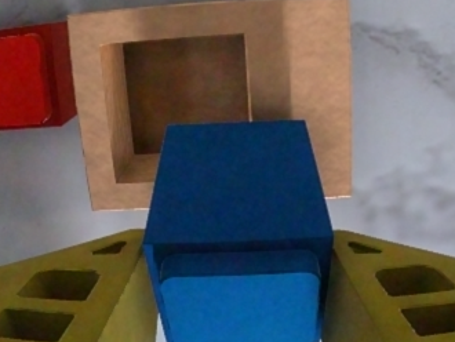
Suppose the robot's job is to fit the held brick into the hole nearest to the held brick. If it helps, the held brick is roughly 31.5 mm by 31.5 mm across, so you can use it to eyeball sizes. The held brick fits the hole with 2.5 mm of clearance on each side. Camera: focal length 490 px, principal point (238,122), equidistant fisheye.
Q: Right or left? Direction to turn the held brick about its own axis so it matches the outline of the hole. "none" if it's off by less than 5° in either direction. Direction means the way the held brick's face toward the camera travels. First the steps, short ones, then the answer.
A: Across its leading end, its midline runs from (173,180) to (303,175)
Matched to the hole, that would run from (173,181) to (303,174)
So it's rolled about 1° right
=> none
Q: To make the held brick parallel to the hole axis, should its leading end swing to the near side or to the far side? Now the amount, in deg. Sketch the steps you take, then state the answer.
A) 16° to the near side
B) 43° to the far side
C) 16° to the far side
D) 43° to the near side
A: Leading end at (238,178)
30 mm back along its center line: (240,269)
If it were straight, that would be at (240,233)
The difference has a component of 39.2 px to the far side
At about 4.63 px/mm, that's 39.2 / 4.63 = 8.5 mm
Its tail end leans asin(8.5 / 30) = 16° that way, so its leading end points to the near side
=> C
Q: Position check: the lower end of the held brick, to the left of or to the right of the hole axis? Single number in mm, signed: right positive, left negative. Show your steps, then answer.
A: Leading end at (238,178), hole at (177,111)
Gap along the axis ≈ 7.1 mm
Pushed straight in, it lands at (238,168)
Its miss has a component of 69.5 px right
Scale that way ≈ 3.97 px/mm
Offset = 69.5 / 3.97 = 17.5 mm
=> 17.5
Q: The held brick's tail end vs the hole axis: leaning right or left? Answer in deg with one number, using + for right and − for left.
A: 3
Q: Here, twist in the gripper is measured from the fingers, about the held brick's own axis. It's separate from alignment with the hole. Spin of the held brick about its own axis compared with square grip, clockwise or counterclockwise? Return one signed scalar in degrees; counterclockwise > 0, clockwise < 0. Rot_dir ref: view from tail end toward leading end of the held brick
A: 2
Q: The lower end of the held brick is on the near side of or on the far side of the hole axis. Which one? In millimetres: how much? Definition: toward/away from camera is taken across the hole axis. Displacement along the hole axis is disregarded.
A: Far side, 12.0 mm
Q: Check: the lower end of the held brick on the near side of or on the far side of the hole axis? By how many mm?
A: Far side, 12.0 mm
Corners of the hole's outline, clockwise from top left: (99,44), (246,33), (254,176), (115,183)
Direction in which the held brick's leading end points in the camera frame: [-0.01, -0.50, 0.86]
